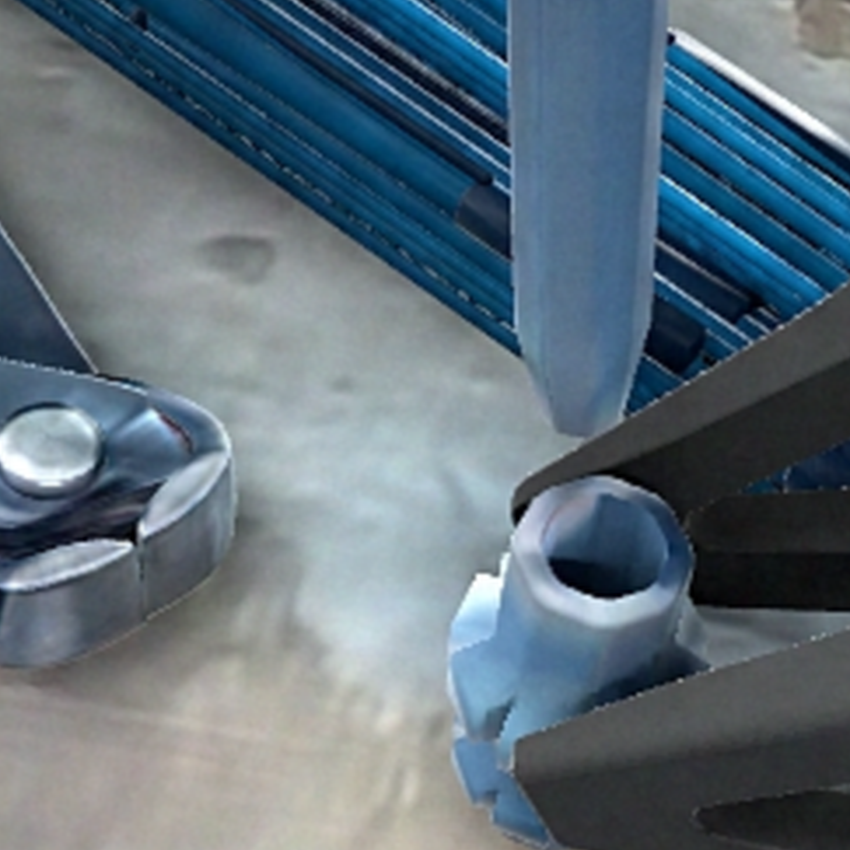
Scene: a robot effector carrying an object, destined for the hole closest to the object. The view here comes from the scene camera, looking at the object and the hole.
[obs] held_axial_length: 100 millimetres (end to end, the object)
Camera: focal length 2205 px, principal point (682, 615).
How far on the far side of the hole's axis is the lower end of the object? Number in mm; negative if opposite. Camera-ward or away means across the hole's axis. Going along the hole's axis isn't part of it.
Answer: 4.3
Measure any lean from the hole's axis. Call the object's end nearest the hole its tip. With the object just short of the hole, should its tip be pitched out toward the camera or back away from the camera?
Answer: Back away from the camera
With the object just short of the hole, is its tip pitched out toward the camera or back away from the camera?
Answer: Out toward the camera
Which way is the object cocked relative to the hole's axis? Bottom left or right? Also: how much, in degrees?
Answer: 7 deg right
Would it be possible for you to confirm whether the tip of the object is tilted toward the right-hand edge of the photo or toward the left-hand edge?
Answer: It is tilted toward the right-hand edge.
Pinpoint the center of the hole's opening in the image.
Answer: (604, 546)
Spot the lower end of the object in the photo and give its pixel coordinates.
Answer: (582, 407)
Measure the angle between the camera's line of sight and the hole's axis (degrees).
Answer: 36
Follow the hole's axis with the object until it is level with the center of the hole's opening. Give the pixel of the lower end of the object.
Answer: (564, 494)
